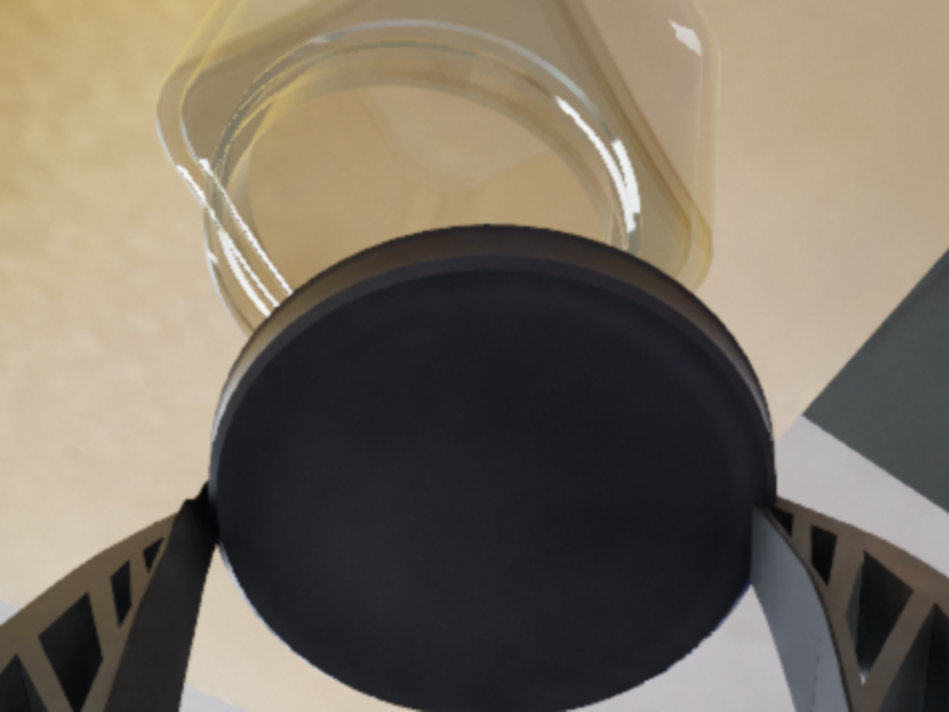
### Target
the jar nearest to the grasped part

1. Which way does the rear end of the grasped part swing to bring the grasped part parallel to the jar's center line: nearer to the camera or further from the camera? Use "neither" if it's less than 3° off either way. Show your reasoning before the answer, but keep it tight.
Leading end at [492, 471]
10 mm back along its center line: [492, 518]
If it were straight, that would be at [481, 524]
The difference has a component of 7.7 px nearer to the camera
At about 5.86 px/mm, that's 7.7 / 5.86 = 1.3 mm
Its rear end leans asin(1.3 / 10) = 7° that way, so its leading end points further from the camera
Answer: Further

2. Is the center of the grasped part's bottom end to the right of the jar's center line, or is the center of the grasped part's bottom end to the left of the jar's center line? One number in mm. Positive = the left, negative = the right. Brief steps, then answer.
Leading end at [492, 471], jar at [410, 264]
Gap along the axis ≈ 38.4 mm
Pushed straight on, it lands at [525, 304]
Its miss has a component of 122.0 px to the right
Scale that way ≈ 6.64 px/mm
Offset = 122.0 / 6.64 = 18.4 mm
Answer: -18.4

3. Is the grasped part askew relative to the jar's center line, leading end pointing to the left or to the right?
Left

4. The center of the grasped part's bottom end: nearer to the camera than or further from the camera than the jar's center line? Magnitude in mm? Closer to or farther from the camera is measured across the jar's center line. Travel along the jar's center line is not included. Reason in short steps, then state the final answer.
Leading end at [492, 471], jar at [410, 264]
Gap along the axis ≈ 38.4 mm
Pushed straight on, it lands at [525, 304]
Its miss has a component of 9.0 px further from the camera
Scale that way ≈ 5.42 px/mm
Offset = 9.0 / 5.42 = 1.7 mm
Answer: Further, 1.7 mm
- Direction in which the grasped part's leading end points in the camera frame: [0.00, -0.47, 0.88]
